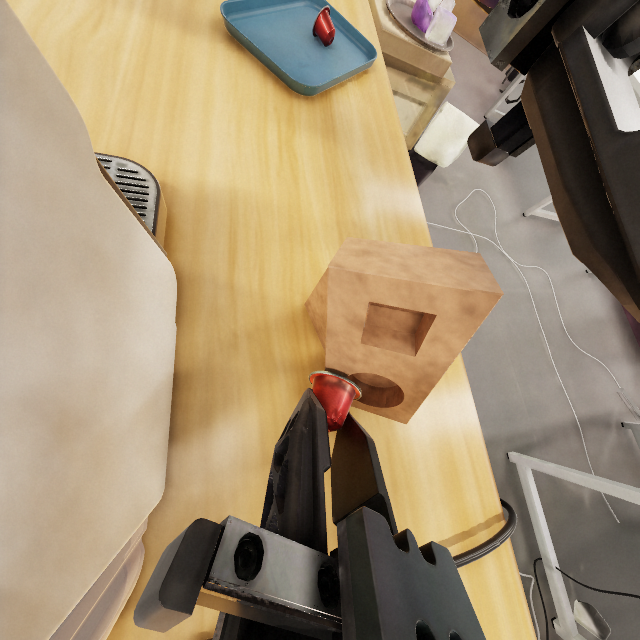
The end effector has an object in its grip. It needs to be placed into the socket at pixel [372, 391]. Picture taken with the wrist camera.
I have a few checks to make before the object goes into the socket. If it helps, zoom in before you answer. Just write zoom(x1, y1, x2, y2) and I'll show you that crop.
zoom(210, 330, 410, 530)
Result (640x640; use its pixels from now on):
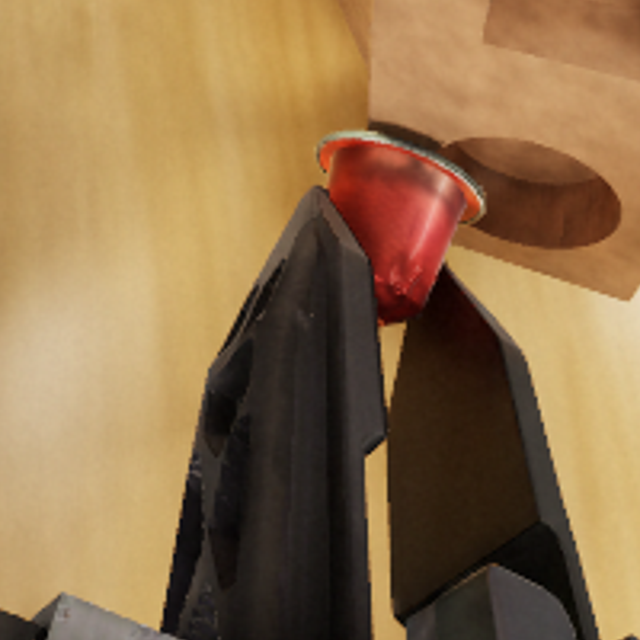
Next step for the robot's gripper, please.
Swing the object's tail end 6.9° toward the viewer, pivoting on its leading end. Move the object 24.5 mm to the right. Then push it straight in.
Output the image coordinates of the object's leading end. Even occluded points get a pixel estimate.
(398, 176)
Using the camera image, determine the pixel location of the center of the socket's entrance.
(519, 196)
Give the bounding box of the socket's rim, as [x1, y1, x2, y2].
[426, 136, 621, 249]
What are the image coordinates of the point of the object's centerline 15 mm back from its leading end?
(376, 247)
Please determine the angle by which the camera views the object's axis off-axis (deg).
67.4°
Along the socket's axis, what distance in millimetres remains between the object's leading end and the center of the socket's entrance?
3.7 mm
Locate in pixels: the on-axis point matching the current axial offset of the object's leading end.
(516, 213)
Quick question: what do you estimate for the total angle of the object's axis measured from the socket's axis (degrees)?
6.9°
